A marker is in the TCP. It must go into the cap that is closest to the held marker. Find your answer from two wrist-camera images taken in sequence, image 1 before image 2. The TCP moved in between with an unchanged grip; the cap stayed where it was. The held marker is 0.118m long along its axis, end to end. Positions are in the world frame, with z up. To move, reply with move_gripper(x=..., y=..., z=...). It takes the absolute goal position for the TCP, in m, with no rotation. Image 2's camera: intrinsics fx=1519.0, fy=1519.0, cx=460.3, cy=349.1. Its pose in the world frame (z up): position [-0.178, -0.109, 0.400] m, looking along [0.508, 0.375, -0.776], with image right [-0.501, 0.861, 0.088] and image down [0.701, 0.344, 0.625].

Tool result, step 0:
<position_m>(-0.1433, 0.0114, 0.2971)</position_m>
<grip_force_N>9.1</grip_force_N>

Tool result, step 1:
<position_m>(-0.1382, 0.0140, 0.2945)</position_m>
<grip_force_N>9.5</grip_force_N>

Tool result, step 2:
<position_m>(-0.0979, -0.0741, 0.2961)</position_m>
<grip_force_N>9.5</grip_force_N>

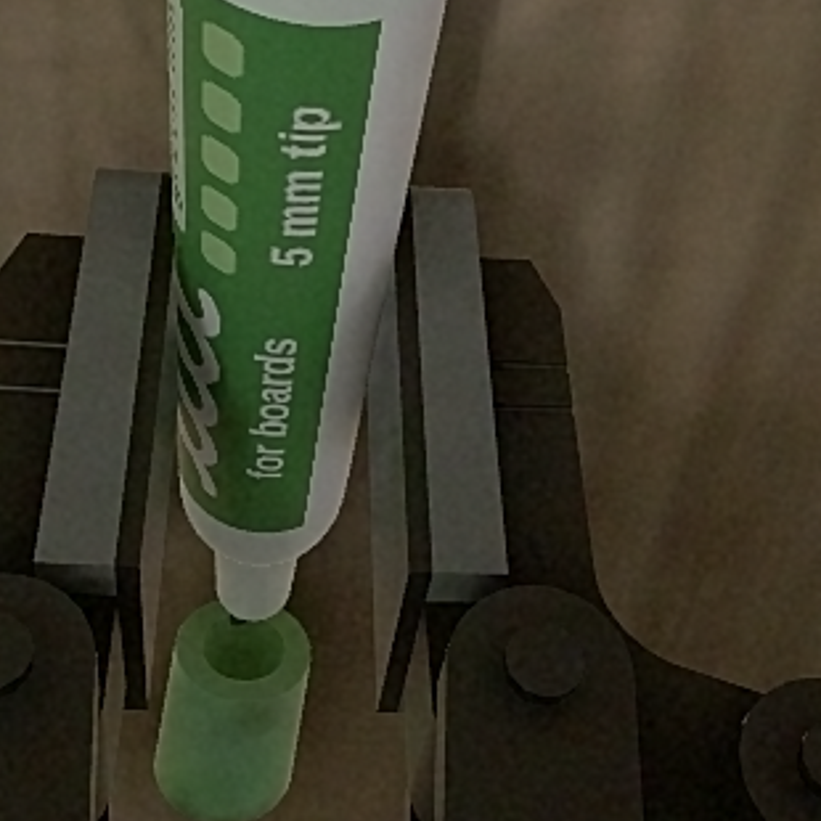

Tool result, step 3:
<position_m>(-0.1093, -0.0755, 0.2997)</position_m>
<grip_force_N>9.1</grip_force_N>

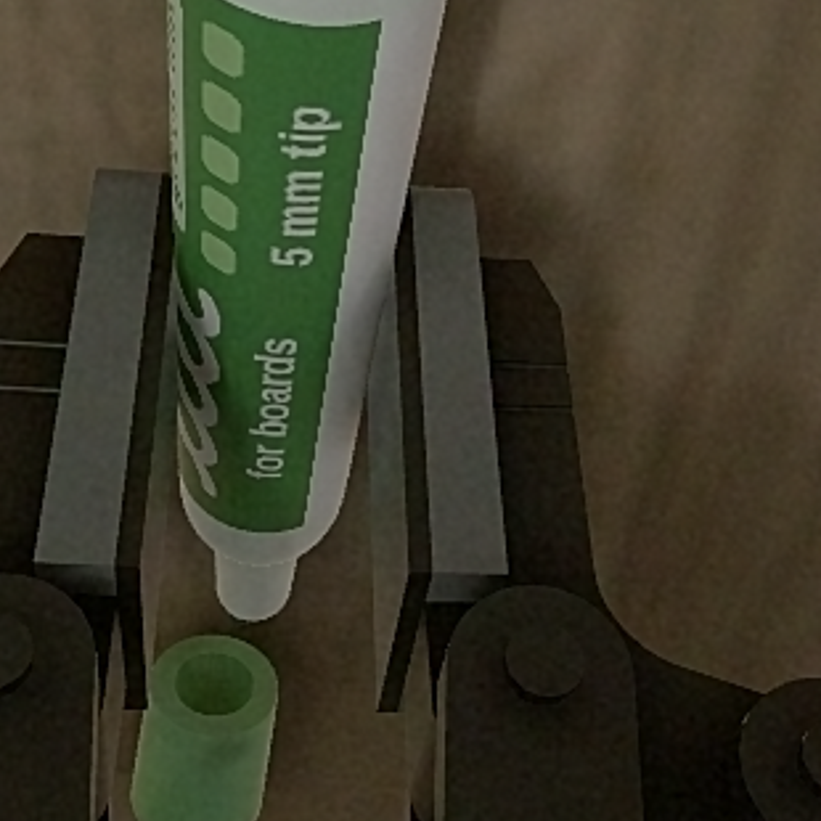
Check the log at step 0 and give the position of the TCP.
(-0.1433, 0.0114, 0.2971)
